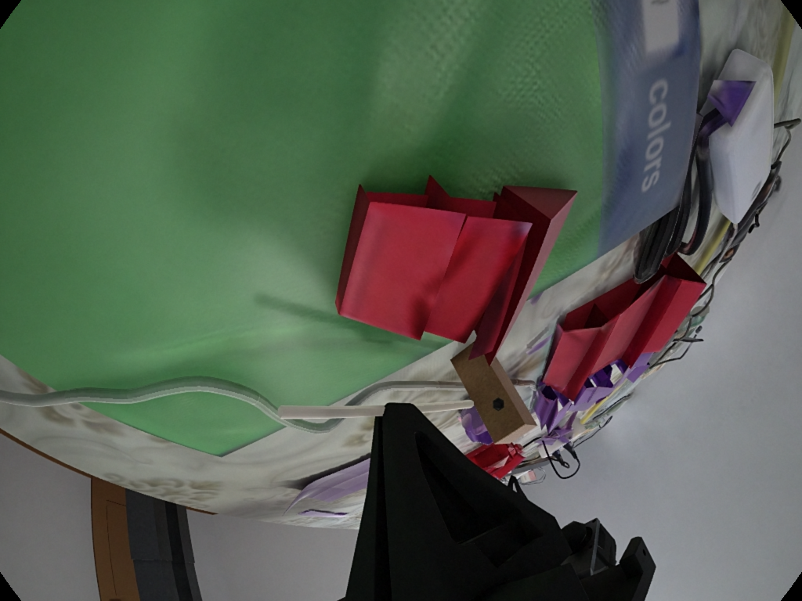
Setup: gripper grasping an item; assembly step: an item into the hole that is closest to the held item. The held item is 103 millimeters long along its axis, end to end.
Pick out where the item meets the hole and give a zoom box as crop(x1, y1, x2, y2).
crop(440, 340, 540, 440)
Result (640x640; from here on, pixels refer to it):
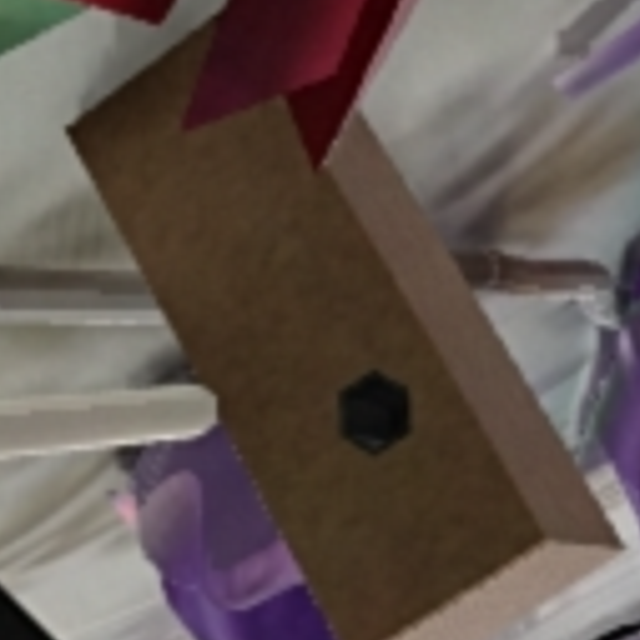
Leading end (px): [200, 409]
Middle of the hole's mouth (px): [374, 413]
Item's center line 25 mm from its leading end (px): [8, 428]
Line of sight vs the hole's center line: 21 degrees
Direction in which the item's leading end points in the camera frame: [0.71, 0.19, 0.68]
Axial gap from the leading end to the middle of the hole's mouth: 14.3 mm
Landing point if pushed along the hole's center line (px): [270, 425]
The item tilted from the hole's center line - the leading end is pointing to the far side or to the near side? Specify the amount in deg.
Near side, 6 degrees
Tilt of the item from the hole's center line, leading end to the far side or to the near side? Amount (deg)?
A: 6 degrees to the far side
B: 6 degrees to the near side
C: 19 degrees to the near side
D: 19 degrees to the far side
B
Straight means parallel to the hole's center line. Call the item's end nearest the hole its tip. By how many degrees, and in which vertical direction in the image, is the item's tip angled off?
10° up
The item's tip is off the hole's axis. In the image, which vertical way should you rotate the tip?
Down
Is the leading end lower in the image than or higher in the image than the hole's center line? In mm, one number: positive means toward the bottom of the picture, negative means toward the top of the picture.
3.1
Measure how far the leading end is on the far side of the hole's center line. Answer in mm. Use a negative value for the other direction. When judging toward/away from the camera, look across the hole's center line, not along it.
9.2
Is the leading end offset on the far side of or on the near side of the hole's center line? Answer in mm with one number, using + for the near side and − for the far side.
-9.2
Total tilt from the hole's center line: 12 degrees
